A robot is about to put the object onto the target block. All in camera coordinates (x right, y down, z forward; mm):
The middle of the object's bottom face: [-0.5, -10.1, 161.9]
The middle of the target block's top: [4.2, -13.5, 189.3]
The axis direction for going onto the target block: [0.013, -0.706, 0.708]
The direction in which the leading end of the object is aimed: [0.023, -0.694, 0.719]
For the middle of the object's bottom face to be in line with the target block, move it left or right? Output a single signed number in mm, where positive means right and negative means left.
4.3
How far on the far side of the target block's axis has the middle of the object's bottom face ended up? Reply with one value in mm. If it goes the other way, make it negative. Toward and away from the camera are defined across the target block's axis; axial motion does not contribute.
-16.9
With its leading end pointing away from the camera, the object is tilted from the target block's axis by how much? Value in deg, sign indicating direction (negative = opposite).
1.0
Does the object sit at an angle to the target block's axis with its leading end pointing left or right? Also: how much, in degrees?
0.6° right
